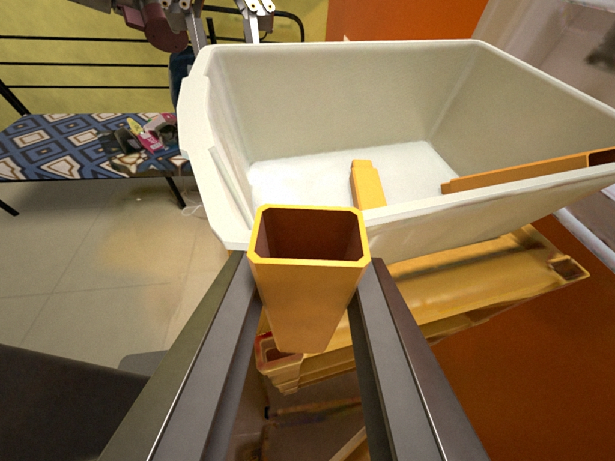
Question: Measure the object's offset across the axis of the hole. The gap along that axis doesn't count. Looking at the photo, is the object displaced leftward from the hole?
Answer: No
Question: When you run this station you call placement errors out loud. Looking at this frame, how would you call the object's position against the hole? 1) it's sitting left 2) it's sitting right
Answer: 2
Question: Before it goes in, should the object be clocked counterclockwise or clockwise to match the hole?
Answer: counterclockwise
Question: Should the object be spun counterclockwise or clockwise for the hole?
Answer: Counterclockwise
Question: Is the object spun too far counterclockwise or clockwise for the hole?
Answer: Clockwise
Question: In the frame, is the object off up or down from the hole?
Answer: up
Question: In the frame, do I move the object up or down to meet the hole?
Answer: down
